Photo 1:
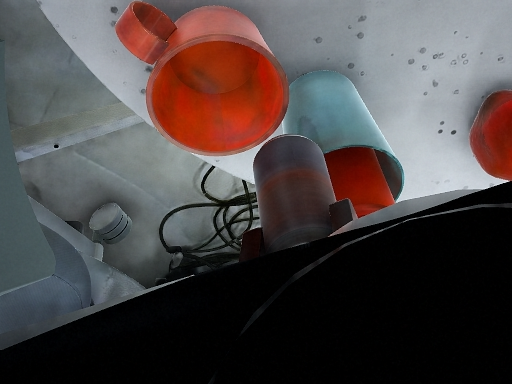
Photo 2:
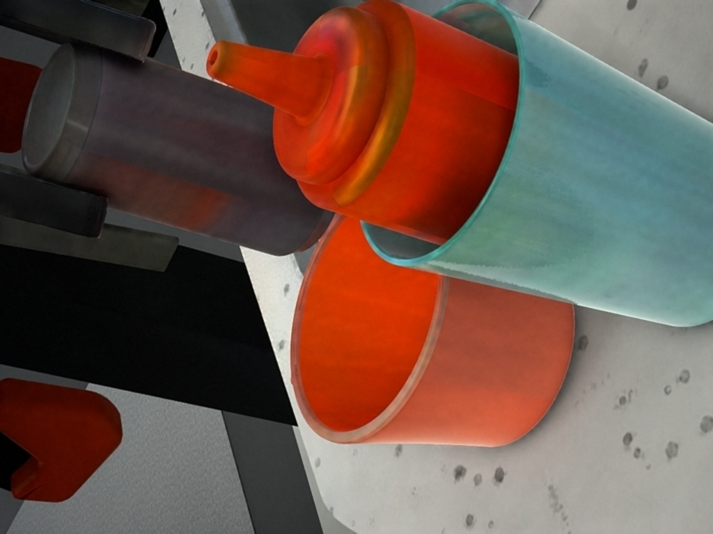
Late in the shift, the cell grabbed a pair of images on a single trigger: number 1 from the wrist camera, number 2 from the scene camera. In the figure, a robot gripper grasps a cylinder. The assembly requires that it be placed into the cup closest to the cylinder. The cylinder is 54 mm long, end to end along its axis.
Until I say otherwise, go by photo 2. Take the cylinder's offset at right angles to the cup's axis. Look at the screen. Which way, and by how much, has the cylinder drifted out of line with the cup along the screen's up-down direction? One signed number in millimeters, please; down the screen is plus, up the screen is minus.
-19.1 mm
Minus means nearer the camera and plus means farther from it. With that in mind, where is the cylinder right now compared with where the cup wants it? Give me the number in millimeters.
-17.8 mm
